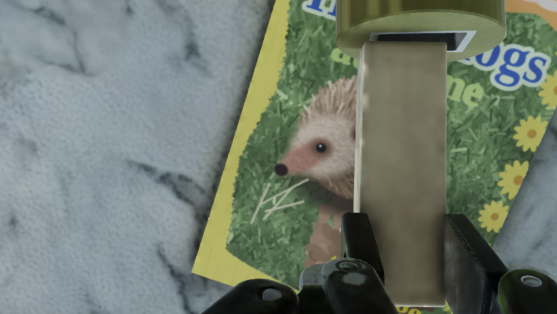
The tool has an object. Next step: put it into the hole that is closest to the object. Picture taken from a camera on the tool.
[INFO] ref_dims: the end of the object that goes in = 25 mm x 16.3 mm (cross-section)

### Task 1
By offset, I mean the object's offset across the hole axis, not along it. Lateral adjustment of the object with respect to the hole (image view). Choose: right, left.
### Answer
Right
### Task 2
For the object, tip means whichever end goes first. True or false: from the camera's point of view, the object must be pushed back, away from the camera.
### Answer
True
